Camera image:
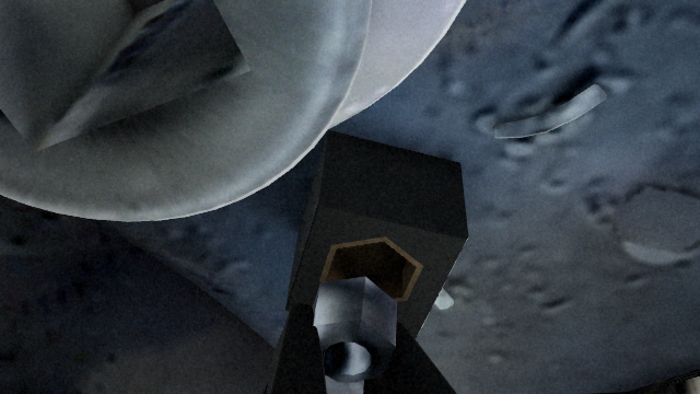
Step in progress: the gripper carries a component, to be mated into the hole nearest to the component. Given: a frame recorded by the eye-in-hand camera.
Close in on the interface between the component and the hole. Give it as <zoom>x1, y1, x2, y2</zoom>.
<zoom>250, 170, 470, 390</zoom>
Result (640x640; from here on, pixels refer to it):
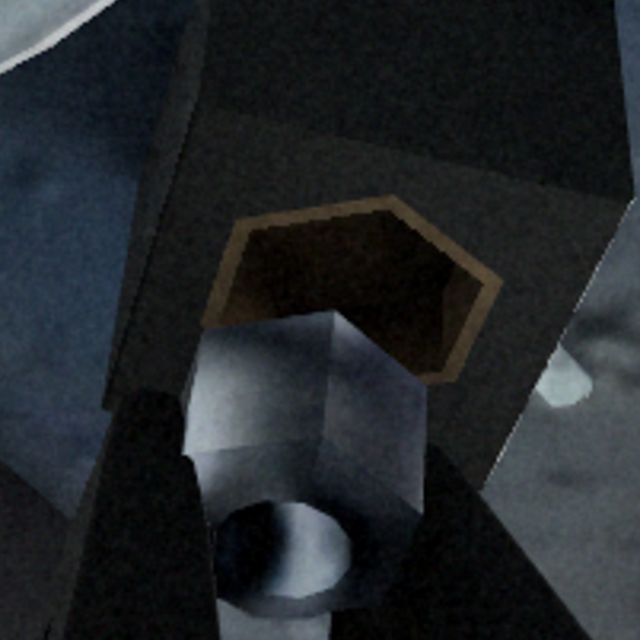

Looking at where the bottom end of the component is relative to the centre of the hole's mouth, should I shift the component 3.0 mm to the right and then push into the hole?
No. Swing the component's tail end 5° further from the camera, pivoting on its leading end. Then make that move, and slide it straight in.

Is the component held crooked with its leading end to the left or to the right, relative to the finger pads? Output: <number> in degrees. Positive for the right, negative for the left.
7

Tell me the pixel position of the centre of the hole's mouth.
(349, 302)

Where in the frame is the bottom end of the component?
(298, 404)

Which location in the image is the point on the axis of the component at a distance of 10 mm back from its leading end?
(285, 520)

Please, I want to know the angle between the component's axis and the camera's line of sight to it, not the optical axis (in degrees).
44°

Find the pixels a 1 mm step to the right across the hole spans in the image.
14.7

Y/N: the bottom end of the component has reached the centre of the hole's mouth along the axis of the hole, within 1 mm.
no

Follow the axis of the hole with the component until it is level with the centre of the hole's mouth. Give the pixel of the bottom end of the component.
(305, 303)
